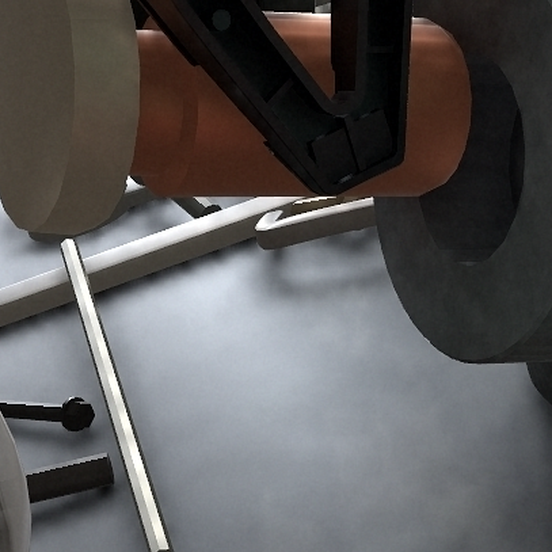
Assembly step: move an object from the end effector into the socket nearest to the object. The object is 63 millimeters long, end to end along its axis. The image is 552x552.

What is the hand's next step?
Shift the object 7.2 mm toward the bottom of the picture and 9.4 mm to the near side. Then slide it straight in.
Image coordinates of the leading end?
[429, 107]
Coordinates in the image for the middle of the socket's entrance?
[467, 158]
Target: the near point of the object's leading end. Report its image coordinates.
[473, 107]
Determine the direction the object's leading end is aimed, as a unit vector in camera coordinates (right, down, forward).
[0.91, -0.04, 0.42]
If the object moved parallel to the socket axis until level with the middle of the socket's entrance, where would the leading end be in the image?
[436, 107]
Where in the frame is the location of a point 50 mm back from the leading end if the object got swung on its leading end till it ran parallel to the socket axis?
[112, 99]
